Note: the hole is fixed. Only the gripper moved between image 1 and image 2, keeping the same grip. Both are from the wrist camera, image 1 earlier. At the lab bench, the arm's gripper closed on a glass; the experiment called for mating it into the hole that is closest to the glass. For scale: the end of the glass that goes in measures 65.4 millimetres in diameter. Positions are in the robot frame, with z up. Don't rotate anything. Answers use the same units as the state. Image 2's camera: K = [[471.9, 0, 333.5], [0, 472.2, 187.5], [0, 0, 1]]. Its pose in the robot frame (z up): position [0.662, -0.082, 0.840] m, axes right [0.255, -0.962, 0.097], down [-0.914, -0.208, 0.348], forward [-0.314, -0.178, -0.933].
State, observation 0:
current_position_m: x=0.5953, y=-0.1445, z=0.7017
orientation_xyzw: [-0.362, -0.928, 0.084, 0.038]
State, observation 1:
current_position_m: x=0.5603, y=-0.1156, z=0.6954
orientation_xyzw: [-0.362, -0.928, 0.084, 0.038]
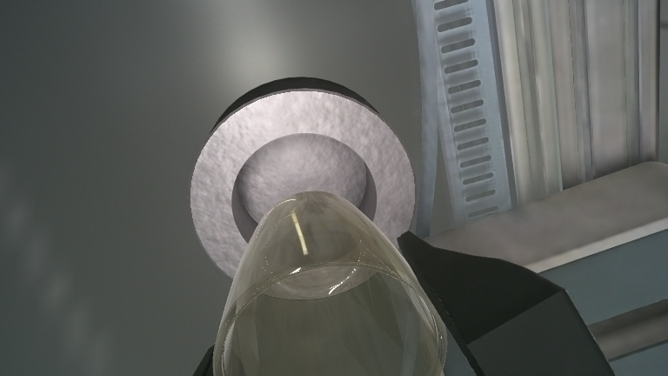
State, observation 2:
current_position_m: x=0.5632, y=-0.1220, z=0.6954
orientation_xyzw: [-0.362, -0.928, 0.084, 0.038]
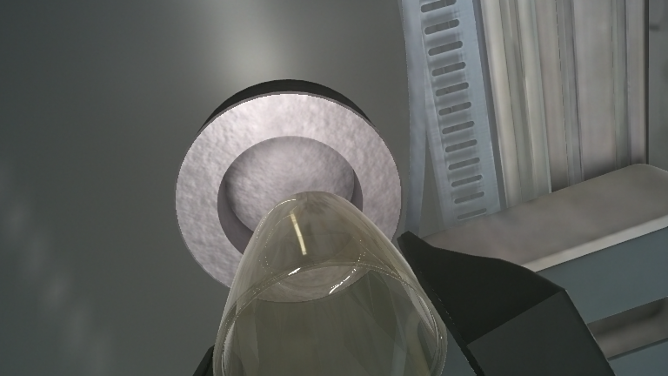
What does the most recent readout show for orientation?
[-0.362, -0.928, 0.084, 0.038]
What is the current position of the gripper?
x=0.5632, y=-0.1220, z=0.6954
